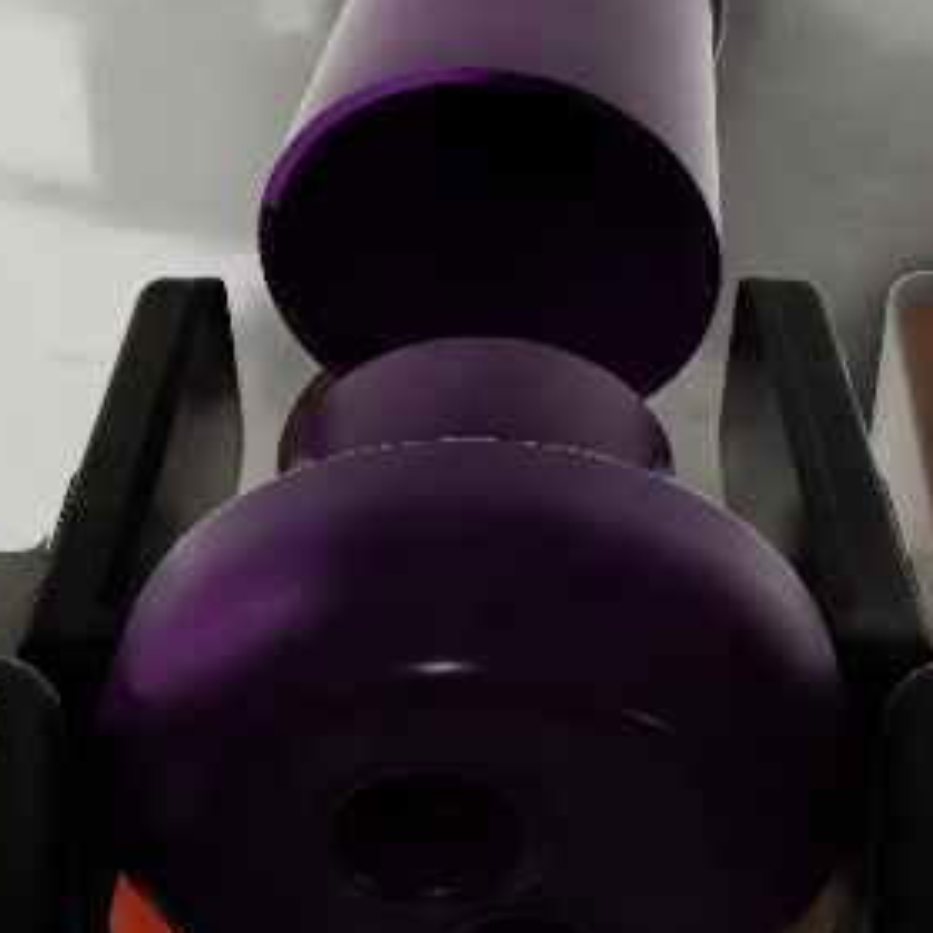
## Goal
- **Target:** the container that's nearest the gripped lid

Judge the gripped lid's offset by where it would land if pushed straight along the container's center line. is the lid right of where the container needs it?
yes
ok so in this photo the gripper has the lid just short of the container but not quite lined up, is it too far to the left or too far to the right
too far to the right
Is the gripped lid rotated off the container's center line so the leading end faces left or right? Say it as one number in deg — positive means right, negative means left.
-6
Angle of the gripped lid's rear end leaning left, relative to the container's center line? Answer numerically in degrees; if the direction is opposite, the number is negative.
-6
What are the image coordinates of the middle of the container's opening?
(485, 268)
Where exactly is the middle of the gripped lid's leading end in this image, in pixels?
(482, 484)
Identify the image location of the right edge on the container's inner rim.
(700, 306)
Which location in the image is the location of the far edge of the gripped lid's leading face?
(459, 611)
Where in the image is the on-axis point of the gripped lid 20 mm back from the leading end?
(476, 727)
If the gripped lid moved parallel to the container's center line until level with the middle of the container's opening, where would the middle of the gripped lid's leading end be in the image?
(515, 273)
